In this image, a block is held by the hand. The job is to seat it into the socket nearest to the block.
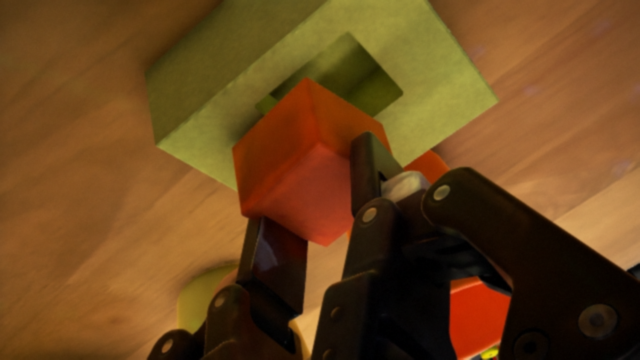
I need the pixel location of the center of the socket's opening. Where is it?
(332, 99)
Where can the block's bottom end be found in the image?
(308, 135)
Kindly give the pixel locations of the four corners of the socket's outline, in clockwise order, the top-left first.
(252, 106), (347, 29), (406, 93), (320, 156)
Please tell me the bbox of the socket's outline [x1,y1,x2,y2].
[252, 29, 406, 156]
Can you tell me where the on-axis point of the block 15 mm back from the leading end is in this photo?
(315, 169)
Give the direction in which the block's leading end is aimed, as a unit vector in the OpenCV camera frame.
[-0.18, -0.77, 0.62]
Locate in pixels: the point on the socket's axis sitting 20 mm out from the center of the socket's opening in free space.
(351, 142)
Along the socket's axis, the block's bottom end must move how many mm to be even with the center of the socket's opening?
5.1 mm
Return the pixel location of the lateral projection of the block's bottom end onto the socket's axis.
(337, 109)
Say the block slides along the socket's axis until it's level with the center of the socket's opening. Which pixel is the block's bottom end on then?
(304, 124)
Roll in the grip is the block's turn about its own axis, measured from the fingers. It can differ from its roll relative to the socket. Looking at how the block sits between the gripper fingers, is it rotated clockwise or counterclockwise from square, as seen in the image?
Counterclockwise
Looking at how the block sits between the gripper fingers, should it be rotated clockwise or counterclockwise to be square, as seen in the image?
Clockwise
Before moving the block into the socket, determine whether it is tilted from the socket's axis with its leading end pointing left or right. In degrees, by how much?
6° right
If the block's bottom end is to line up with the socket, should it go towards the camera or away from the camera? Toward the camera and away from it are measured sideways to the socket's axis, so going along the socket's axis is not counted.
towards
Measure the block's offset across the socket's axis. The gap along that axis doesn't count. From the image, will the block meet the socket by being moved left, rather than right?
No
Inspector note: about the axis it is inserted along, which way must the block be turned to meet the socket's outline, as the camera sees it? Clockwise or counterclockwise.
clockwise
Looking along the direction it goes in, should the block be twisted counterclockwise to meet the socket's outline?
No.
